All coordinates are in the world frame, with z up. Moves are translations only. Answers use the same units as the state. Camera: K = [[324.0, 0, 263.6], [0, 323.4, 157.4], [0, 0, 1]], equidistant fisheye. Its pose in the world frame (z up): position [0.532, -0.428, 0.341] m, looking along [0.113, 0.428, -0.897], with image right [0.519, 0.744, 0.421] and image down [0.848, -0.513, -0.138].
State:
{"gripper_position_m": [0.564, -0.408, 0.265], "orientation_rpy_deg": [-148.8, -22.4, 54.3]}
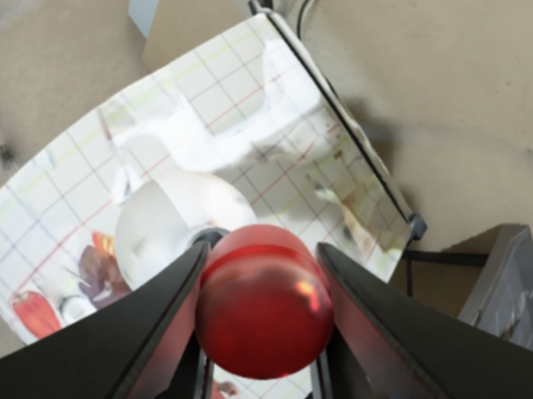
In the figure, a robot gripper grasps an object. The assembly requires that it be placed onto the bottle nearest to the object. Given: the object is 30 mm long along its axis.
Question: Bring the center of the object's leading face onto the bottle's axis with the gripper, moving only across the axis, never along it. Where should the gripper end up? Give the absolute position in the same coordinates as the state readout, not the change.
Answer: [0.563, -0.411, 0.265]
